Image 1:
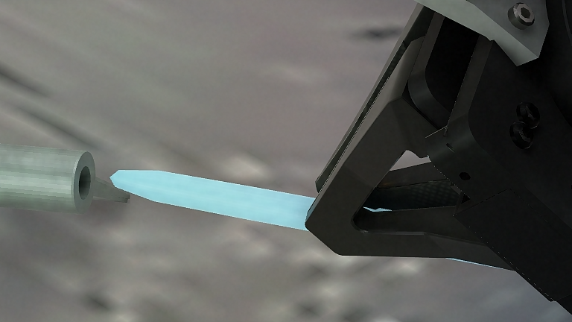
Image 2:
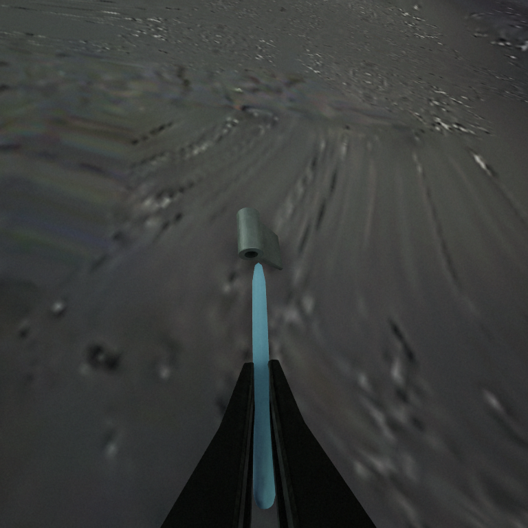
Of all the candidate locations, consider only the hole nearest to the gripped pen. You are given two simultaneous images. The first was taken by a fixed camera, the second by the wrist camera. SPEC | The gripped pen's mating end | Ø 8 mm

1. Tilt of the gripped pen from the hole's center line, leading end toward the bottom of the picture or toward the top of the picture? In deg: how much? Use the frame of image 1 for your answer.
Up, 5°
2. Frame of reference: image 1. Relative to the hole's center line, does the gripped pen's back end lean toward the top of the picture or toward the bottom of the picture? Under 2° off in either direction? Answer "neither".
Down
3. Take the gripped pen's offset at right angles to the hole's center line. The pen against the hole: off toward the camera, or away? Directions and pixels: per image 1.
away
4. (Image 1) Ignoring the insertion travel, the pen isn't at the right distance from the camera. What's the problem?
It's too far from the camera.
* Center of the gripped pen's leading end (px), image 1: (109, 177)
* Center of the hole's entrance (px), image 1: (84, 182)
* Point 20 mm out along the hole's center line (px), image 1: (158, 189)
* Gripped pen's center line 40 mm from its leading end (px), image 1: (256, 204)
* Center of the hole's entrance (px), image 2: (251, 254)
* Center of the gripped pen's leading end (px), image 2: (258, 262)
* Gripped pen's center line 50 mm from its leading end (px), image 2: (260, 349)
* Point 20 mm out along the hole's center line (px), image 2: (253, 284)
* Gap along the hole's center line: 5.3 mm
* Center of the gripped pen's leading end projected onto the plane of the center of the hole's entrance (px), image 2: (257, 255)
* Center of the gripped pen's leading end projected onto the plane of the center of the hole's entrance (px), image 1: (90, 175)
